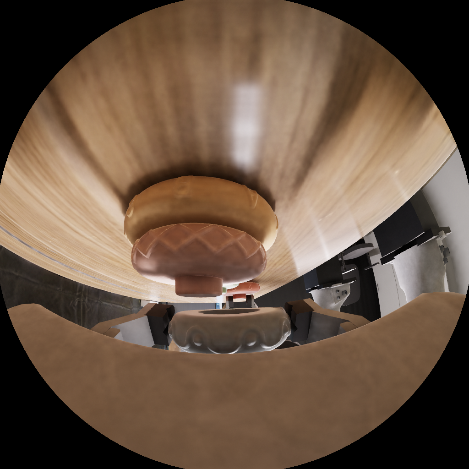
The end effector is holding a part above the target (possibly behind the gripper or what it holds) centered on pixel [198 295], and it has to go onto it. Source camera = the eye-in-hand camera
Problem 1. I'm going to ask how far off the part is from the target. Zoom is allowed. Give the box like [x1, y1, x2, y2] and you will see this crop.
[150, 240, 320, 410]
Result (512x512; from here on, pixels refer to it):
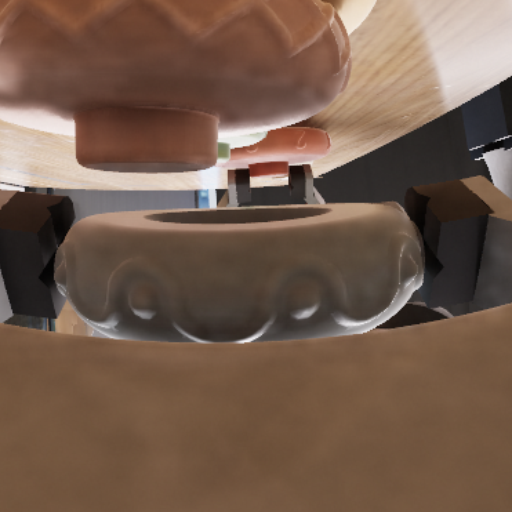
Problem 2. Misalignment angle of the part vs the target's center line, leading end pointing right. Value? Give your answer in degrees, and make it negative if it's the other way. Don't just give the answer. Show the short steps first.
Leading end at (237, 215)
20 mm back along its center line: (243, 324)
If it were straight, that would be at (244, 325)
The difference has a component of 0.9 px left
At about 5.89 px/mm, that's 0.9 / 5.89 = 0.2 mm
Its tail end leans asin(0.2 / 20) = 1° that way, so its leading end points right
Answer: +1
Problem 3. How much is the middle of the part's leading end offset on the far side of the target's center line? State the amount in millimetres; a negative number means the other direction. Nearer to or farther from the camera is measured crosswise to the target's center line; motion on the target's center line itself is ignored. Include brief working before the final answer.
Leading end at (237, 215), target at (146, 168)
Gap along the axis ≈ 8.9 mm
Pushed straight on, it lands at (235, 164)
Its miss has a component of 2.1 px toward the camera
Scale that way ≈ 0.49 px/mm
Offset = 2.1 / 0.49 = 4.3 mm
Answer: -4.3
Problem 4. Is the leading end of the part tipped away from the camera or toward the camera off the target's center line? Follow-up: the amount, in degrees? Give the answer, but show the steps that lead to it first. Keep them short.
Leading end at (237, 215)
20 mm back along its center line: (243, 324)
If it were straight, that would be at (244, 325)
The difference has a component of 1.8 px away from the camera
At about 1.36 px/mm, that's 1.8 / 1.36 = 1.3 mm
Its tail end leans asin(1.3 / 20) = 4° that way, so its leading end points toward the camera
Answer: 4° toward
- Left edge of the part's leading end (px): (77, 214)
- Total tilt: 4°
